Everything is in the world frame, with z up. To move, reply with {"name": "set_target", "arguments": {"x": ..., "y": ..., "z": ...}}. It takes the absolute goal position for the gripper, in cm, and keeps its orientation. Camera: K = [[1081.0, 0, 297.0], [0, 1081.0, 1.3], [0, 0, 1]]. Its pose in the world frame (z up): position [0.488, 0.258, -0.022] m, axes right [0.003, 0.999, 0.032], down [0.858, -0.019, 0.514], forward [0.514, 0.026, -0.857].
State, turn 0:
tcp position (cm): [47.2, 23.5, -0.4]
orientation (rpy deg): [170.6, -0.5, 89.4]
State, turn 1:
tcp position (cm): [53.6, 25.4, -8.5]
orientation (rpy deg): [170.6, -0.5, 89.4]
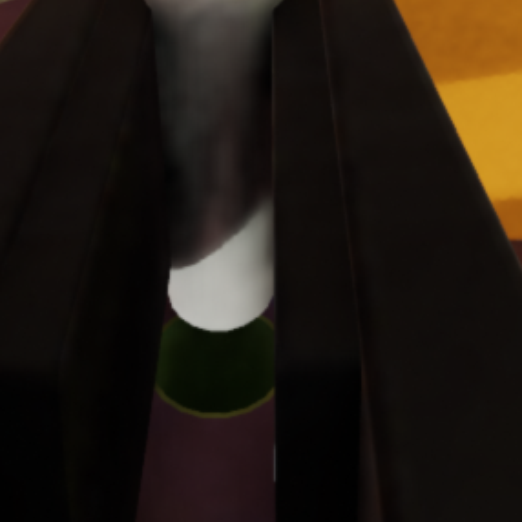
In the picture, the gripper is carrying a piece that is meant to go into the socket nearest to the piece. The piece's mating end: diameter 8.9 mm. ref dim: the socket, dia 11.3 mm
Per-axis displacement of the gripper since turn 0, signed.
[6.4, 1.9, -8.1]

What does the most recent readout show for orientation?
[170.6, -0.5, 89.4]

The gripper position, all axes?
[53.6, 25.4, -8.5]

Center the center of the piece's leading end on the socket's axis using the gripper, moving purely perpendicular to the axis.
{"name": "set_target", "arguments": {"x": 53.6, "y": 25.4, "z": -8.8}}
